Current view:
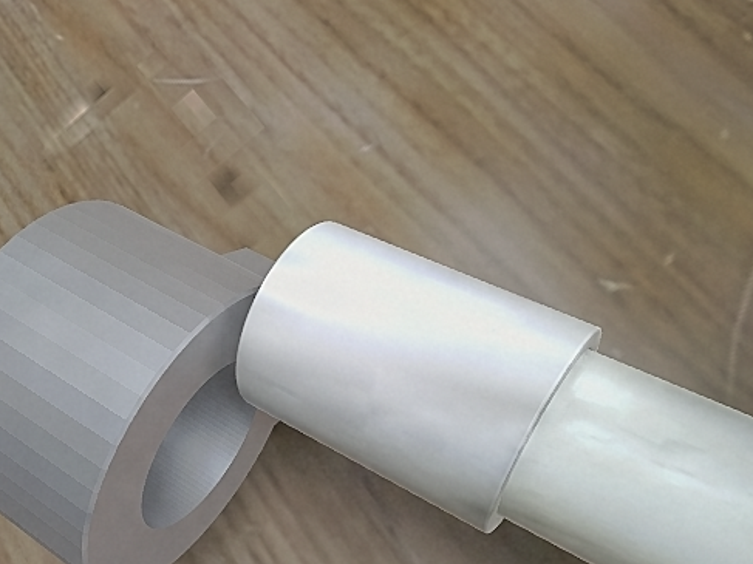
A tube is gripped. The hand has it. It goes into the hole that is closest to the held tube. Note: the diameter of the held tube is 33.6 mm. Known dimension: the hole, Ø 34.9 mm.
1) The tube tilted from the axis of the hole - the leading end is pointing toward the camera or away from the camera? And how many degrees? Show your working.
If it were straight, the tube would be seen about 70° from end-on
It's seen about 66° from end-on
Its back end leans 70 - 66 = 4° toward the camera, so its leading end points away from the camera
=> Away, 4 degrees
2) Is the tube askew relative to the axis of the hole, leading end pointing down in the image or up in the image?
Down
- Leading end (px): (294,316)
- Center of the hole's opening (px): (204,445)
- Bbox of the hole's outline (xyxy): [141, 359, 261, 528]
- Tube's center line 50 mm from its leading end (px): (584,453)
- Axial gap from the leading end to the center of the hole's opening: 3.8 mm
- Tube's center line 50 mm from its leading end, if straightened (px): (579,464)
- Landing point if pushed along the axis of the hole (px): (276,306)
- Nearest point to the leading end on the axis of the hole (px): (221,456)
